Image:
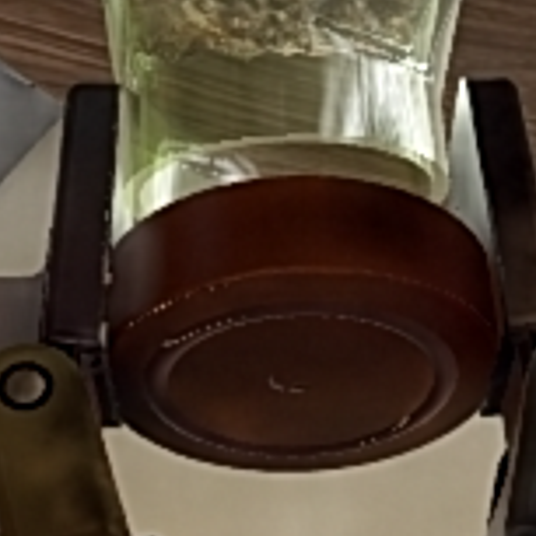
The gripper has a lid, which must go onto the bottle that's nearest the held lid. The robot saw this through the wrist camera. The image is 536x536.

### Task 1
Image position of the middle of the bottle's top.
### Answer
(286, 198)

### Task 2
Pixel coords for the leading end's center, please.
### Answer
(296, 295)

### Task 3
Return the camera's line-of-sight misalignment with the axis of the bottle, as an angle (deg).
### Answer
70°

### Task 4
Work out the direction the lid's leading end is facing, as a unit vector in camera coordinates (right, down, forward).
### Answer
[-0.05, -0.65, 0.76]

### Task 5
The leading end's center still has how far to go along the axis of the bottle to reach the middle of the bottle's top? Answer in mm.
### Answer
12 mm

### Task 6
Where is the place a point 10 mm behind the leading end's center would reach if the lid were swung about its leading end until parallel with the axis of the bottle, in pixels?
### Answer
(300, 380)

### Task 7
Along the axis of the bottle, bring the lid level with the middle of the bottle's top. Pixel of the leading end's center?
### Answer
(291, 198)

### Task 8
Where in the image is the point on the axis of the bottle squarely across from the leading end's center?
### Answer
(291, 295)

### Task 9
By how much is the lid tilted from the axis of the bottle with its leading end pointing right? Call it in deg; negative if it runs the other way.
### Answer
0

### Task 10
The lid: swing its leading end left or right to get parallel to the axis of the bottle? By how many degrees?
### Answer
0°

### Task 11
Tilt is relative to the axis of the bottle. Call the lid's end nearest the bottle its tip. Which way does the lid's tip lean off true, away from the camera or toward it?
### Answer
Away

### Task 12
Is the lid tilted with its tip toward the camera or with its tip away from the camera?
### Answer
It's tilted 18° with its tip away from the camera.
